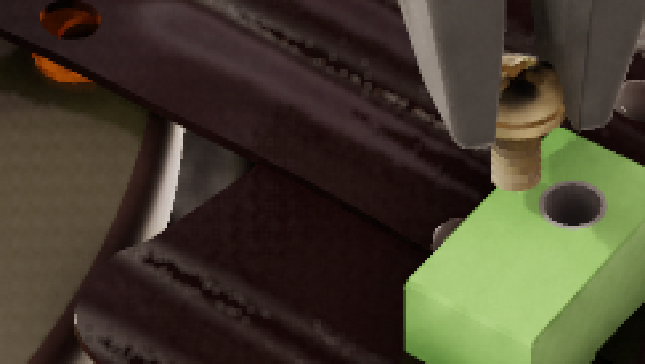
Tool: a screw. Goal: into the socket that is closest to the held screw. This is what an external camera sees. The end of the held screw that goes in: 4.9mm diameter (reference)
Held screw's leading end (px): (516, 179)
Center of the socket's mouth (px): (572, 204)
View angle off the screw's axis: 51°
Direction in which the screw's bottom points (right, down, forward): [-0.07, 0.84, 0.54]
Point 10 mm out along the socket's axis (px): (575, 132)
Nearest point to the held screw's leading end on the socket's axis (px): (573, 184)
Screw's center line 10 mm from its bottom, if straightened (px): (518, 106)
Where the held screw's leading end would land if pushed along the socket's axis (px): (515, 200)
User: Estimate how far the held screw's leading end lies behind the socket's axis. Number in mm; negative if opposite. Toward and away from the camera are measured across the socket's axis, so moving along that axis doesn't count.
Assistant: 0.5
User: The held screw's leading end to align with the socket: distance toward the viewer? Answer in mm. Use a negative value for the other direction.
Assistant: 0.5
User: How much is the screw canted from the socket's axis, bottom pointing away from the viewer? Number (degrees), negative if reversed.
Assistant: -7
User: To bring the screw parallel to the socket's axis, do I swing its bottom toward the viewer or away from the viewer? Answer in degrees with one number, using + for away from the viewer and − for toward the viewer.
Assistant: 7
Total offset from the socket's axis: 5.6 mm
